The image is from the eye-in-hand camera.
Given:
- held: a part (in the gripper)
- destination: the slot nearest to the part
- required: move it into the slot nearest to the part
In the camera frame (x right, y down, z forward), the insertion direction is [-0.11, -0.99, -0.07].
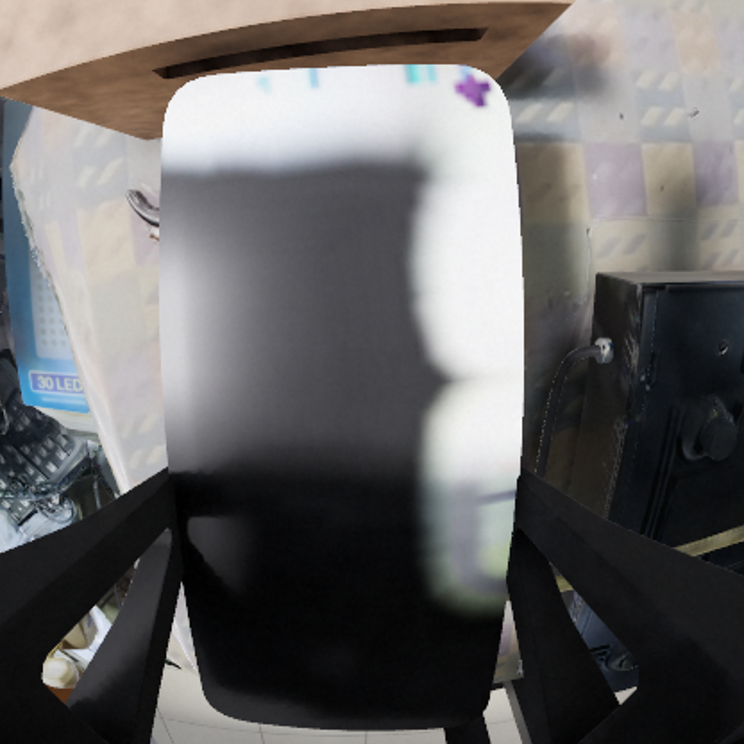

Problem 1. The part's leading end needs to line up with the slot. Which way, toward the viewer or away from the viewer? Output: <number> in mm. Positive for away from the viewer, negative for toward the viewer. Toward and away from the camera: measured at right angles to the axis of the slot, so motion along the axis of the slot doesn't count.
0.4
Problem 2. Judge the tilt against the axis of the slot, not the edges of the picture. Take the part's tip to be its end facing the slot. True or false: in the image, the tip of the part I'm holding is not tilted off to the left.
True
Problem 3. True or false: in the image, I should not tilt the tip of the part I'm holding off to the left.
False
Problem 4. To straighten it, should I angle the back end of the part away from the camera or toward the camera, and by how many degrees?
Away from the camera, 8 degrees
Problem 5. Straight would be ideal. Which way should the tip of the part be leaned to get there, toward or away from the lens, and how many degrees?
Toward the lens, 8°
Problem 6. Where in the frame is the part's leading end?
(333, 72)
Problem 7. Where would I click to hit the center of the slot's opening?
(317, 47)
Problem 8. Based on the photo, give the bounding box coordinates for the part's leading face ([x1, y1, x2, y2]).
[188, 63, 481, 89]
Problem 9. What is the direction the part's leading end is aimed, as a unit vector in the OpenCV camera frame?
[-0.02, -1.00, 0.06]
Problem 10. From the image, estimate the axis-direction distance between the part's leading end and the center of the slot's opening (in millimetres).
6.0 mm
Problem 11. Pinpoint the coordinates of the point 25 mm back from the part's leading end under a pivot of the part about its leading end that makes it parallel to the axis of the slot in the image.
(347, 193)
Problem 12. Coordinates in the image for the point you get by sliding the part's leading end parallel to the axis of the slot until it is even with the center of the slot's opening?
(330, 45)
